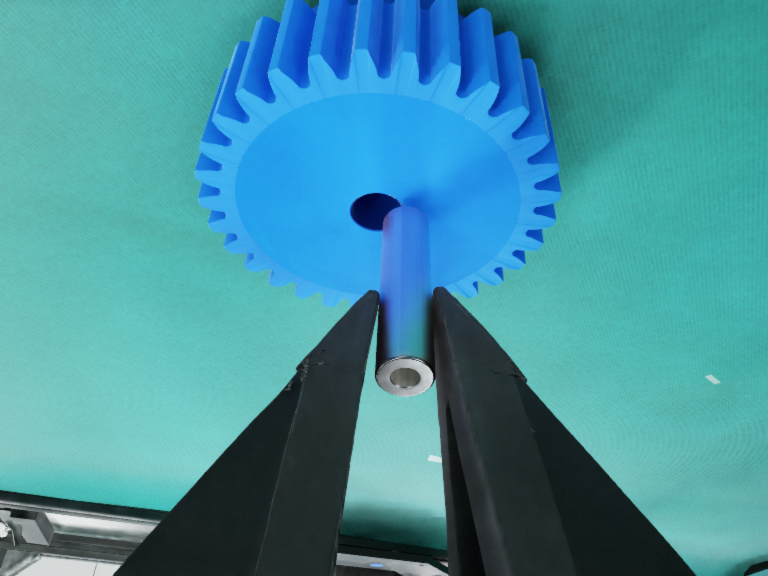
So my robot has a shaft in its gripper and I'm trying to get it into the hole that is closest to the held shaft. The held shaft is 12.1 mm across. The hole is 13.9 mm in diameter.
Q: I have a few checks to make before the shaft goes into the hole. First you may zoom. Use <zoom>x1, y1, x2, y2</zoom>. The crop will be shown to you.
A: <zoom>270, 130, 510, 370</zoom>
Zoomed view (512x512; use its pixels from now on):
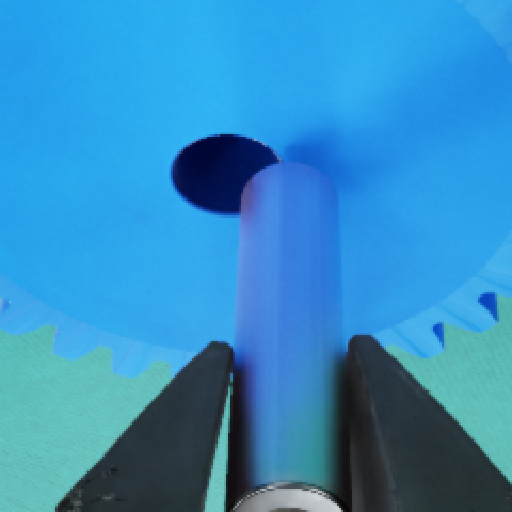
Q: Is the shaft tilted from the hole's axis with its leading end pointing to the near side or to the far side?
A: Far side
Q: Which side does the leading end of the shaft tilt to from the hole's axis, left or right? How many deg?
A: 0°
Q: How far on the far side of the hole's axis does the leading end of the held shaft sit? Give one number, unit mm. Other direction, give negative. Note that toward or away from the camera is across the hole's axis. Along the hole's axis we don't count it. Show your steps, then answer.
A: Leading end at [289, 201], hole at [228, 177]
Gap along the axis ≈ 5.7 mm
Pushed straight in, it lands at [290, 168]
Its miss has a component of 11.1 px to the near side
Scale that way ≈ 5.51 px/mm
Offset = 11.1 / 5.51 = 2.0 mm
=> -2.0
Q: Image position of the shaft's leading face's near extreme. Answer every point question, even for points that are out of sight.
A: [292, 160]
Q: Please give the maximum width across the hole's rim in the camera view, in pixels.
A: 109 px
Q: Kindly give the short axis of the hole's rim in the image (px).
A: 76 px
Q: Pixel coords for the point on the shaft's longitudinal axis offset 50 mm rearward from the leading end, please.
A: [288, 502]
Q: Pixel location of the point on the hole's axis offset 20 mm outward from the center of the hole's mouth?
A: [221, 299]
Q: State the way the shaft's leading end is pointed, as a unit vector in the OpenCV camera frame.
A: [0.03, -0.65, 0.76]
